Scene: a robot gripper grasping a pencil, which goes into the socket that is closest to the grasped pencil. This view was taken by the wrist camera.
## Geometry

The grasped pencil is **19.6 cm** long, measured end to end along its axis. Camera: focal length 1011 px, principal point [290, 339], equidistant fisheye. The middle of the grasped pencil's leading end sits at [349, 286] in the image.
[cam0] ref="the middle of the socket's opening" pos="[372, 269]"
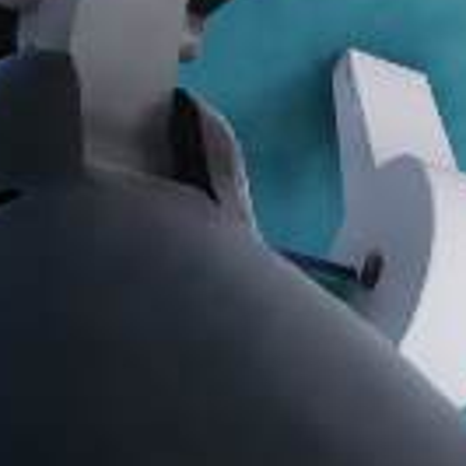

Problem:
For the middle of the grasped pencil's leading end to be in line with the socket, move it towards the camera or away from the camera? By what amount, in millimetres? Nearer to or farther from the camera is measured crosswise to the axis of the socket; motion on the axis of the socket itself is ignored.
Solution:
towards, 2.5 mm
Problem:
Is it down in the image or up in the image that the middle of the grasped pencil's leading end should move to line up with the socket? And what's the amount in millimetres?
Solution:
up, 4.7 mm
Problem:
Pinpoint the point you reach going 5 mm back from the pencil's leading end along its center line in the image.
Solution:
[330, 281]
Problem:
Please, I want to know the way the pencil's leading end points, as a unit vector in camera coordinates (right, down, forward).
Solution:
[0.84, 0.19, 0.50]
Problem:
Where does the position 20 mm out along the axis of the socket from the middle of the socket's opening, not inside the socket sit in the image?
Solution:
[287, 247]
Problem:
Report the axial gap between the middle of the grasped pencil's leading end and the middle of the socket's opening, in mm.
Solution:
3.0 mm
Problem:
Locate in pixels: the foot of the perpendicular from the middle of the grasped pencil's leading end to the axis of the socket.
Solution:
[359, 266]
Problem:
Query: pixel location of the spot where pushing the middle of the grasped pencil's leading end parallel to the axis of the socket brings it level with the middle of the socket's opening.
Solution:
[361, 289]
